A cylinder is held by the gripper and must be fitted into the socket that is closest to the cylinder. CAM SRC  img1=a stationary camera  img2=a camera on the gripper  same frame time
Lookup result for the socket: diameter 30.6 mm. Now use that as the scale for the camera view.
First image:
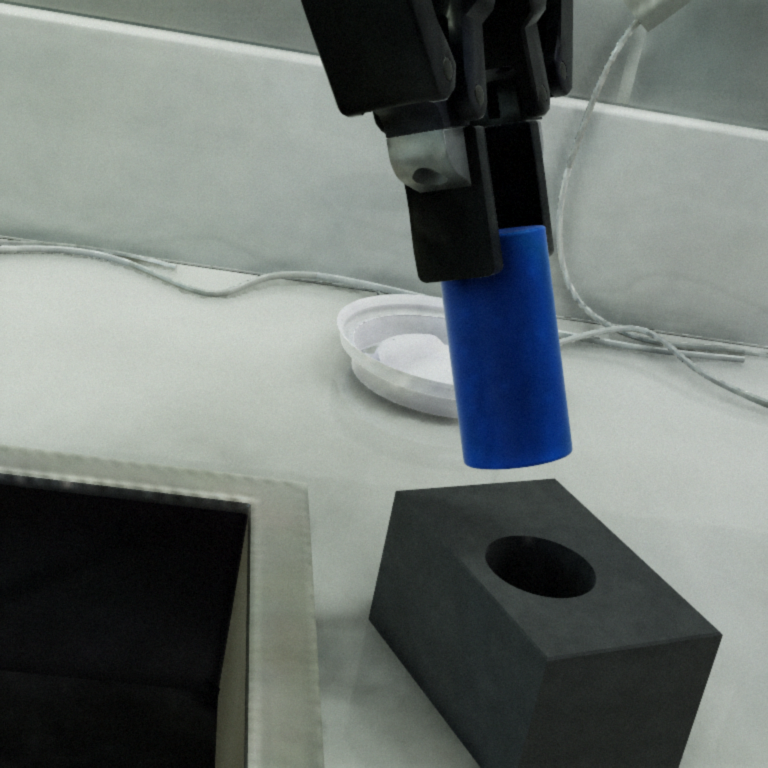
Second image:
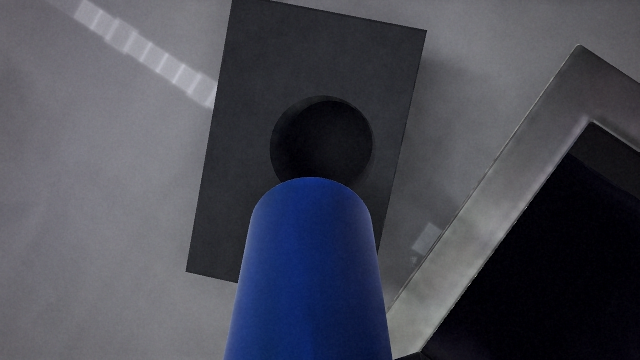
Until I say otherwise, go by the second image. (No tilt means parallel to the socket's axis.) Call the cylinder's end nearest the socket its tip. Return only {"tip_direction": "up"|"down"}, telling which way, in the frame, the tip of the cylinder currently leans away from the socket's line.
{"tip_direction": "up"}

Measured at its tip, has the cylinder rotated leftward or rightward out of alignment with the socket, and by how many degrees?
Leftward, 4.2°

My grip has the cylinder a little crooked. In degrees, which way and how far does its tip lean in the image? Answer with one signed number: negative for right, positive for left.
4.2°

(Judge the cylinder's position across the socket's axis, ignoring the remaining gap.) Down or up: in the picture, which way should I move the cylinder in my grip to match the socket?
up

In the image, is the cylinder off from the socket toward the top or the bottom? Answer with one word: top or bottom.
bottom

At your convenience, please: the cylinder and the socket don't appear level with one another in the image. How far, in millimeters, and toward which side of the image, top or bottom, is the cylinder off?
Toward the bottom, 17.9 mm

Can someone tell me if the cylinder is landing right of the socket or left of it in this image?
It's landing left of it.
